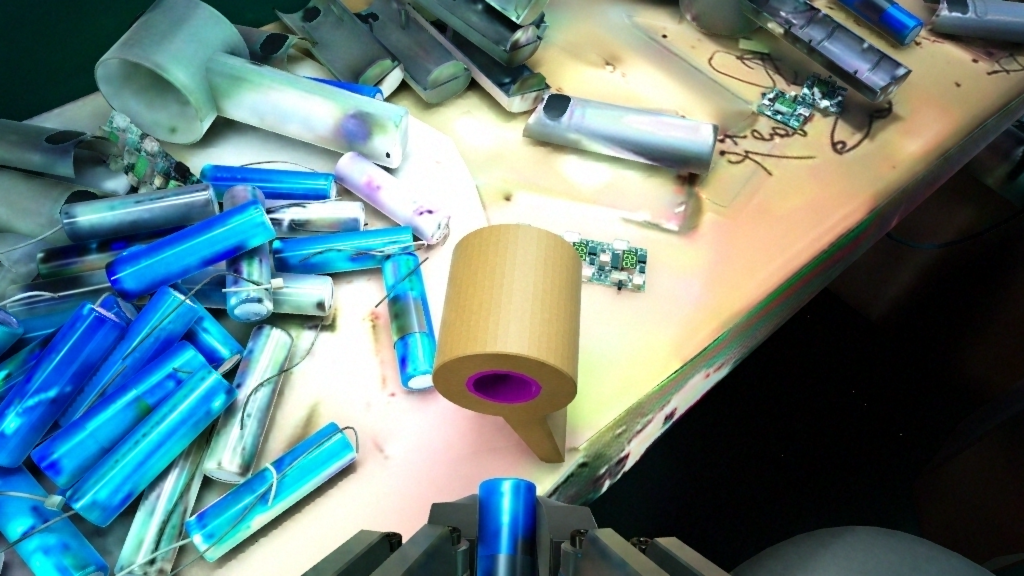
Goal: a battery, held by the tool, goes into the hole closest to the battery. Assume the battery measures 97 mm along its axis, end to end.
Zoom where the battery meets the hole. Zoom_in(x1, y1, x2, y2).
zoom_in(390, 306, 660, 576)
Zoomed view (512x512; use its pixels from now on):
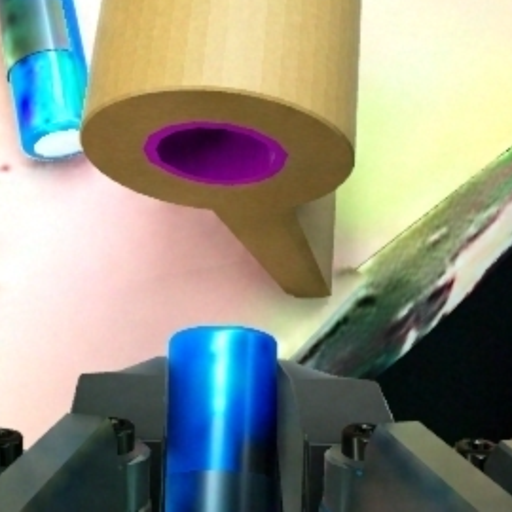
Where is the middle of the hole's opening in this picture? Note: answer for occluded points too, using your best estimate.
(216, 155)
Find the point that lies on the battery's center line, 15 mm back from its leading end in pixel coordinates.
(220, 433)
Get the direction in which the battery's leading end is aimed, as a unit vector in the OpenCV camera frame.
[0.02, -0.87, 0.50]
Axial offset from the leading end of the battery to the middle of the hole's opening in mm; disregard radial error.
32.3 mm
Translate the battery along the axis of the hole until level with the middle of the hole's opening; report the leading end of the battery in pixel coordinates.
(239, 158)
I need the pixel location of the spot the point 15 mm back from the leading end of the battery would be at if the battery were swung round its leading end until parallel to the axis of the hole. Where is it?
(214, 431)
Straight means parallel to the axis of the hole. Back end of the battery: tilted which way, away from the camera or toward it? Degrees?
Away from the camera, 4°
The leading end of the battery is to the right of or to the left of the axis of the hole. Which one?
right
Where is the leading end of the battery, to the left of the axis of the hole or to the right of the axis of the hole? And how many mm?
right, 4.2 mm
